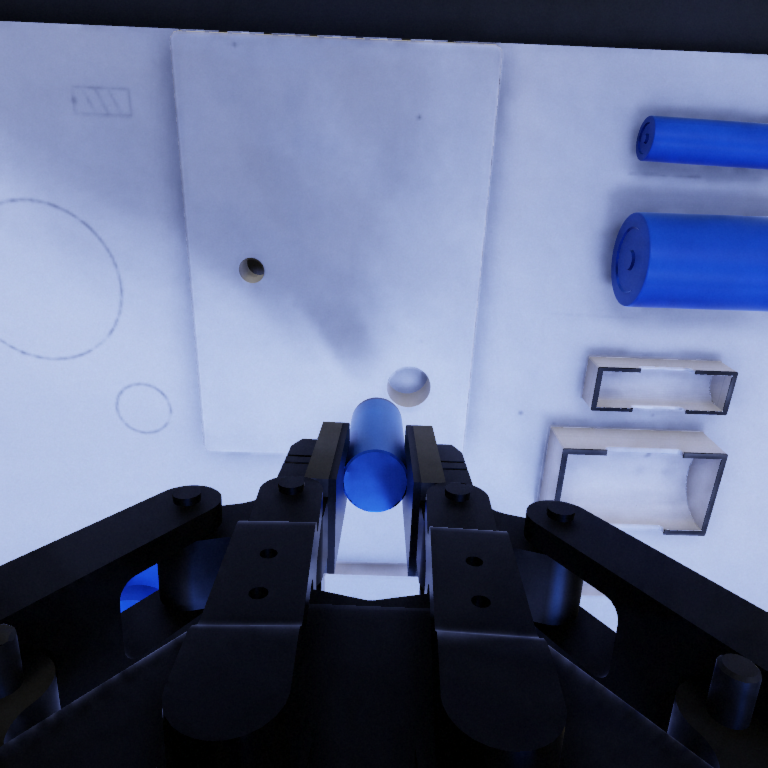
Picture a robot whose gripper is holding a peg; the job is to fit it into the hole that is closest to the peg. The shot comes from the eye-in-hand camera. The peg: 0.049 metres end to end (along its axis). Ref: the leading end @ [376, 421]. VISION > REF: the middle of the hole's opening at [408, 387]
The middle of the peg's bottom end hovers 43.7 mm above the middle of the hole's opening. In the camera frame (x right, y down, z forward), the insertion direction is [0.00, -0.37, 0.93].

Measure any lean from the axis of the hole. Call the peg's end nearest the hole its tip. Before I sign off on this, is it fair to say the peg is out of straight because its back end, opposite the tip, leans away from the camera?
No
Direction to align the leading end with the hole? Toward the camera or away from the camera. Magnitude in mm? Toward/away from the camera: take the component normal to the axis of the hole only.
7 mm away
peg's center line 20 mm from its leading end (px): [376, 442]
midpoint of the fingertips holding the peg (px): [375, 469]
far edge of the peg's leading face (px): [377, 445]
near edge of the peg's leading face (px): [375, 397]
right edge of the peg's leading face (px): [402, 420]
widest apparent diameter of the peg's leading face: 51 px
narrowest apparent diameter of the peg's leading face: 48 px
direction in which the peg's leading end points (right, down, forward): [0.00, -0.24, 0.97]
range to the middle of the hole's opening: 23.4 cm
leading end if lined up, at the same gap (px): [413, 438]
